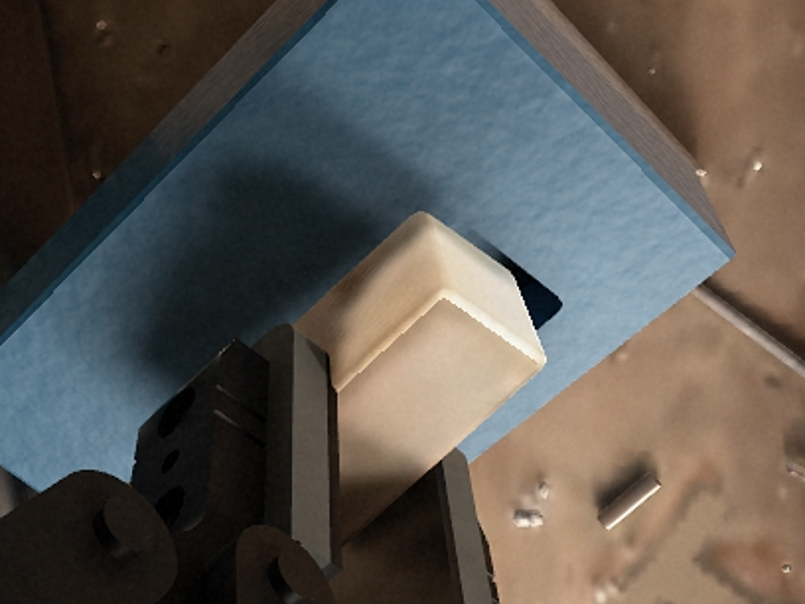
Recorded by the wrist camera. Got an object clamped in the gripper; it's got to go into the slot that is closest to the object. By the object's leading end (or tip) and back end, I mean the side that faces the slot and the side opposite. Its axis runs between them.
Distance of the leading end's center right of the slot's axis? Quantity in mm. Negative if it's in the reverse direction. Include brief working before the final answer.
Leading end at (307, 390), slot at (352, 400)
Gap along the axis ≈ 12.6 mm
Pushed straight in, it lands at (310, 339)
Its miss has a component of 44.1 px left
Scale that way ≈ 7.17 px/mm
Offset = 44.1 / 7.17 = 6.2 mm
Answer: -6.2

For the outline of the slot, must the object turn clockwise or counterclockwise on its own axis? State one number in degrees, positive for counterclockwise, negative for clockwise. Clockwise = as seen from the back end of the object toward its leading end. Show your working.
Across its leading end, its midline runs from (161, 525) to (471, 238)
Matched to the slot, that would run from (160, 524) to (472, 238)
So it's rolled about 0°
Answer: 0

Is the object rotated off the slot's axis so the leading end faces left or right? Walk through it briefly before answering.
Leading end at (307, 390)
10 mm back along its center line: (313, 436)
If it were straight, that would be at (304, 435)
The difference has a component of 9.2 px right
At about 8.13 px/mm, that's 9.2 / 8.13 = 1.1 mm
Its back end leans asin(1.1 / 10) = 6° that way, so its leading end points left
Answer: Left

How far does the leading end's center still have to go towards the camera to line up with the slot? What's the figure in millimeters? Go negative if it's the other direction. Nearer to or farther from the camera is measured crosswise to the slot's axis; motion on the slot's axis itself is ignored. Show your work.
Leading end at (307, 390), slot at (352, 400)
Gap along the axis ≈ 12.6 mm
Pushed straight in, it lands at (310, 339)
Its miss has a component of 59.1 px towards the camera
Scale that way ≈ 6.03 px/mm
Offset = 59.1 / 6.03 = 9.8 mm
Answer: -9.8

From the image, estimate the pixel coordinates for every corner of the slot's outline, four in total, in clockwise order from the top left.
(154, 483), (462, 211), (568, 309), (258, 559)

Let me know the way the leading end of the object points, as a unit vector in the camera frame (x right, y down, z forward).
[-0.09, -0.55, 0.83]
